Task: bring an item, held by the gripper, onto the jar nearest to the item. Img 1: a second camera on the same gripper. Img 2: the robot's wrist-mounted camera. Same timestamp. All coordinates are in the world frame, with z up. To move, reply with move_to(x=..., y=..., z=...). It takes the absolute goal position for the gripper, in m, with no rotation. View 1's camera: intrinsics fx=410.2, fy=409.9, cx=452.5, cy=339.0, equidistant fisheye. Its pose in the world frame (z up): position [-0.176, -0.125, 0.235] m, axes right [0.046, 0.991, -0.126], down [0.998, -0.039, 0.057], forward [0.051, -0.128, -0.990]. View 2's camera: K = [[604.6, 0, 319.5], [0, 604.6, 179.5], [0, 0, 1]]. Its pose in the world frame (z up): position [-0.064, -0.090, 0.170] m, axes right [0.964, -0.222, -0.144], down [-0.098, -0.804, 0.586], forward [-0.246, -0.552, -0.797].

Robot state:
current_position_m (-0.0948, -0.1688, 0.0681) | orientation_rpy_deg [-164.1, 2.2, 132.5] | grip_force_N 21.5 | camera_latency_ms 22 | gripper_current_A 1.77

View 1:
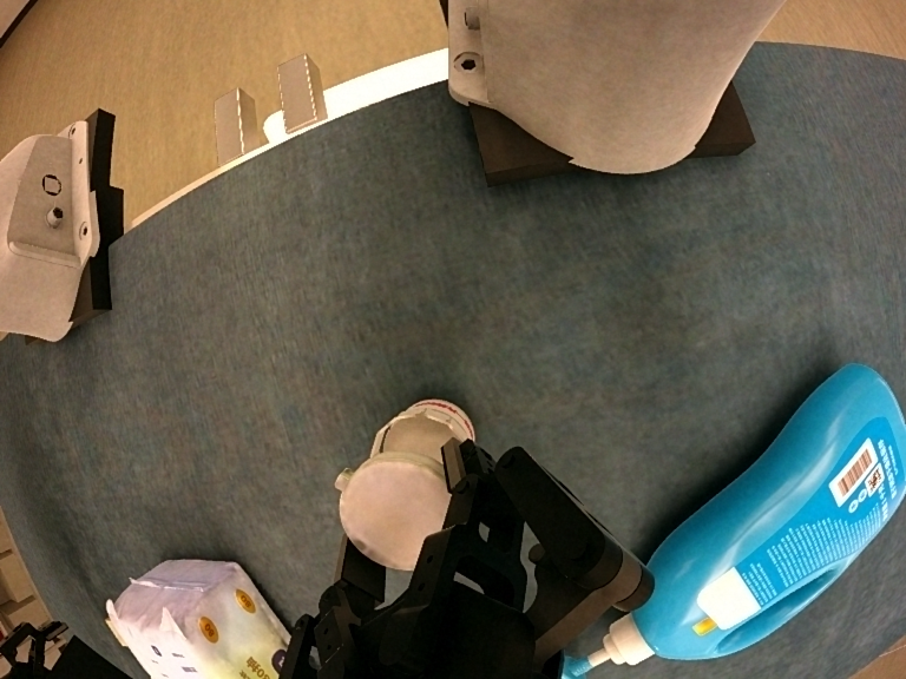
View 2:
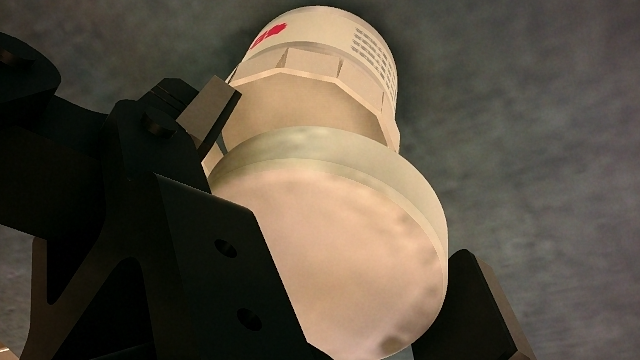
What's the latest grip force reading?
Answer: 21.5 N
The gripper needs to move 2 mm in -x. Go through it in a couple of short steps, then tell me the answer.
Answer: Now at (-0.0948, -0.1688, 0.0681)
Move by (-0.0020, 0.0000, 0.0000)
x: -0.0948 - 0.0020 = -0.0968
y: -0.1688 + 0.0000 = -0.1688
z: 0.0681 + 0.0000 = 0.0681
Answer: move_to(x=-0.0968, y=-0.1688, z=0.0681)
